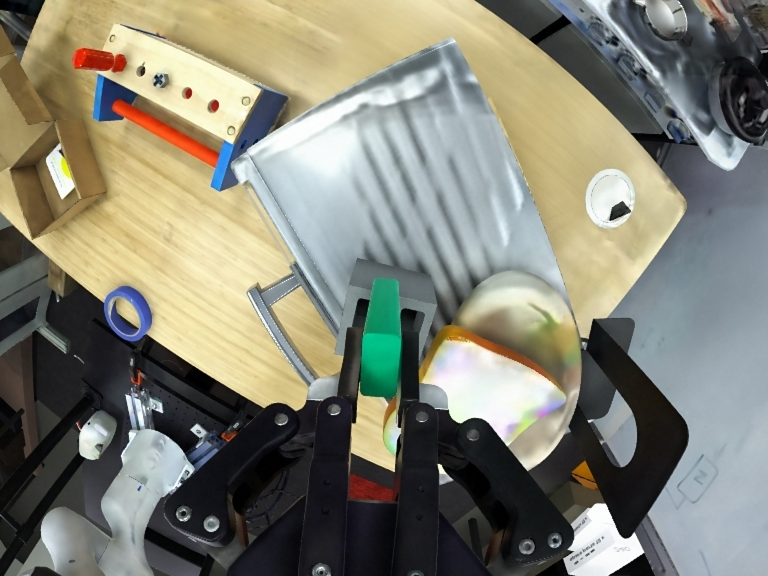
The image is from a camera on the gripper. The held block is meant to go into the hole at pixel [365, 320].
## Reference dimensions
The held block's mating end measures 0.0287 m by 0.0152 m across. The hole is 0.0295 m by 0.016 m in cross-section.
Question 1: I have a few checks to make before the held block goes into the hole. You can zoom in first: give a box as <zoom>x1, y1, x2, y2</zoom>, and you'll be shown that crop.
<zoom>270, 190, 520, 440</zoom>
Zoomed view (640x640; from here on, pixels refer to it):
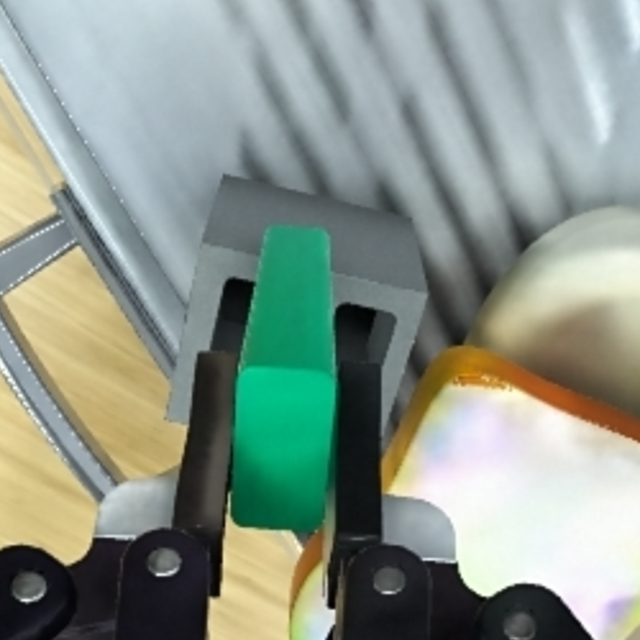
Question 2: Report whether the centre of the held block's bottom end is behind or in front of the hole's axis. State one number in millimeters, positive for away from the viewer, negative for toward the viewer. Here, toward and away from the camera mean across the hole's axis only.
-19.1
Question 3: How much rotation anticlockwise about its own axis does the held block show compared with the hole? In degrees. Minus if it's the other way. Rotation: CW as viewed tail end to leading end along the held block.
9
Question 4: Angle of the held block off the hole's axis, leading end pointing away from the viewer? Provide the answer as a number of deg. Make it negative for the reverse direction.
7
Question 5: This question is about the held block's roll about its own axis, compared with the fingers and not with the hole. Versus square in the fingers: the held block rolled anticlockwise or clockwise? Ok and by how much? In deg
1° anticlockwise
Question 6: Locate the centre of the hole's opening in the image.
(244, 333)
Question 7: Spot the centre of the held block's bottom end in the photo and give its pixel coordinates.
(293, 283)
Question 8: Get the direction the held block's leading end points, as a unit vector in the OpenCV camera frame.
[0.02, -0.26, 0.97]
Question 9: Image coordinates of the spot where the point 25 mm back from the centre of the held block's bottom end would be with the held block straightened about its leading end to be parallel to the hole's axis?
(289, 330)
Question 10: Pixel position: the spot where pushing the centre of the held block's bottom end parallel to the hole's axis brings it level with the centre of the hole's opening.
(294, 270)
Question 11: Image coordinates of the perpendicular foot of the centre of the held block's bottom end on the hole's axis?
(242, 347)
